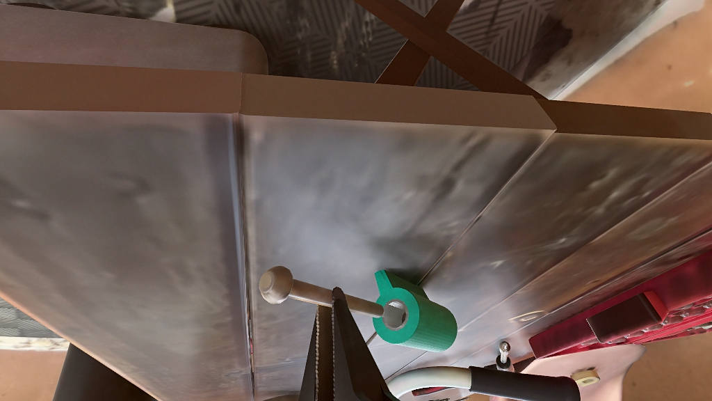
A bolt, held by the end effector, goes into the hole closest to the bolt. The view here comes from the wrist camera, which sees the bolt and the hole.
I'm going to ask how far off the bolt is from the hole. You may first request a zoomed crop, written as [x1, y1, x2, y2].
[320, 280, 420, 380]
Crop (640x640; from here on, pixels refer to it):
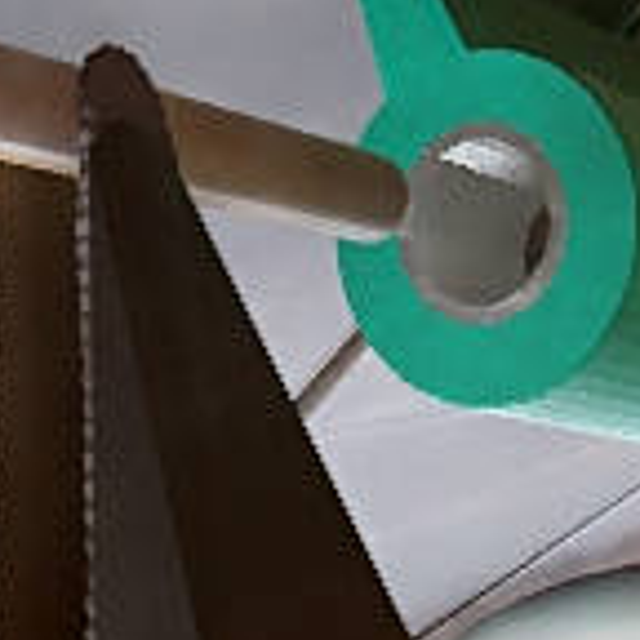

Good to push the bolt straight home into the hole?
Yes. It's lined up and straight, so push it straight in.

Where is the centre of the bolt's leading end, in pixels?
x=375, y=198

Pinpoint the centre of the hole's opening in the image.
x=479, y=221

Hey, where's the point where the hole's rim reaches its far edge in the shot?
x=413, y=200

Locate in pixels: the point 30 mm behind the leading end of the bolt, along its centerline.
x=49, y=113

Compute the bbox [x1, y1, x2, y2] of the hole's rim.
[411, 139, 550, 305]

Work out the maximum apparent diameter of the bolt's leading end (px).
89 px

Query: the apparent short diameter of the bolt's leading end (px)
73 px

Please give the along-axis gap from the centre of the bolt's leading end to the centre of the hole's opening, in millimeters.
12 mm

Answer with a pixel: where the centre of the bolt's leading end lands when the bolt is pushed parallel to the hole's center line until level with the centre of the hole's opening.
x=477, y=231

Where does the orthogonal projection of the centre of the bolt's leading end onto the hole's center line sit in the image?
x=377, y=188
